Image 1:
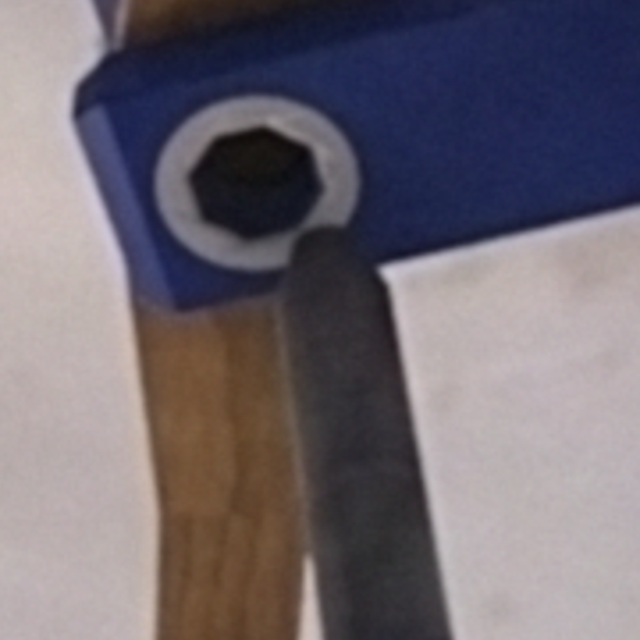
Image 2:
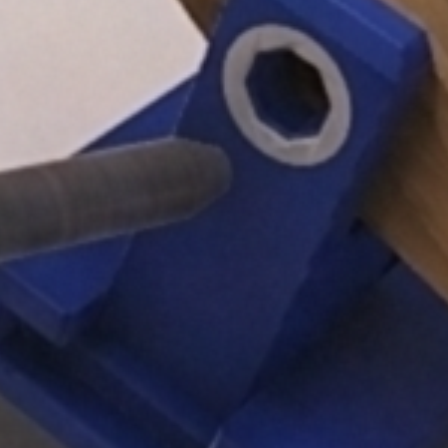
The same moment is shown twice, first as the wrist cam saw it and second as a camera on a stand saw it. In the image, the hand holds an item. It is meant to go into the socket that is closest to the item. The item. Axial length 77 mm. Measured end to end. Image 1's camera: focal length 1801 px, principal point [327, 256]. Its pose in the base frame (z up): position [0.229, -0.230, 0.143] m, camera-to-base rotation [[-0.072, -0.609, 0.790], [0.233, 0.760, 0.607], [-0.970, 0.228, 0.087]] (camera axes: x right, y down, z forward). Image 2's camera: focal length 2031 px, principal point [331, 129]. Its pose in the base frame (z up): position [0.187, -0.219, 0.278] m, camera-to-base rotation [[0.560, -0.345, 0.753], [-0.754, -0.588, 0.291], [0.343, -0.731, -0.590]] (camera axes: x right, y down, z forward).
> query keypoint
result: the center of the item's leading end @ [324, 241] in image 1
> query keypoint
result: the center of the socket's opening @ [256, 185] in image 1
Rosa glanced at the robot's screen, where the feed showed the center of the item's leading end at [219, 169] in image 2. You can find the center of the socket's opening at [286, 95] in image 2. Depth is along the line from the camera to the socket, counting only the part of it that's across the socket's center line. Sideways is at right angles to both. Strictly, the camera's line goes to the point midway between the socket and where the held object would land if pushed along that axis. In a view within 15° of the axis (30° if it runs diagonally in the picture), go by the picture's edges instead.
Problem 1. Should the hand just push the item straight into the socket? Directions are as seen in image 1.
No. Swing the item's tail end 2 deg left and 21 deg towards the camera, pivoting on its leading end. Shift the item 4.4 mm left and 1.0 mm away from the camera. Then guide it straight in.
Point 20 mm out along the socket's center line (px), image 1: [268, 344]
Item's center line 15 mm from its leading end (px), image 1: [353, 426]
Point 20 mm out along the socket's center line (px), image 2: [172, 177]
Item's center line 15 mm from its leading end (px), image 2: [92, 196]
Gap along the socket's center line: 9.9 mm
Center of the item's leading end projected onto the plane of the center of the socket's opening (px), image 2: [273, 129]
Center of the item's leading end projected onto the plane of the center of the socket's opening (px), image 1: [315, 168]
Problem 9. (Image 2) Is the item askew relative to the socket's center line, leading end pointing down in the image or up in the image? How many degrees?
19 deg down
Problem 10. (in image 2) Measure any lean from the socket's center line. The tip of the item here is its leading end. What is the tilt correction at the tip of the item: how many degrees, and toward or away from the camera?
8° away from the camera
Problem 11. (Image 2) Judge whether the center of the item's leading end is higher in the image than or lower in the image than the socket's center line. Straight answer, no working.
Lower
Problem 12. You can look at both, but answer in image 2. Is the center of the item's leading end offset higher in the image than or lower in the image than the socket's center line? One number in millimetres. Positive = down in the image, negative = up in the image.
2.0
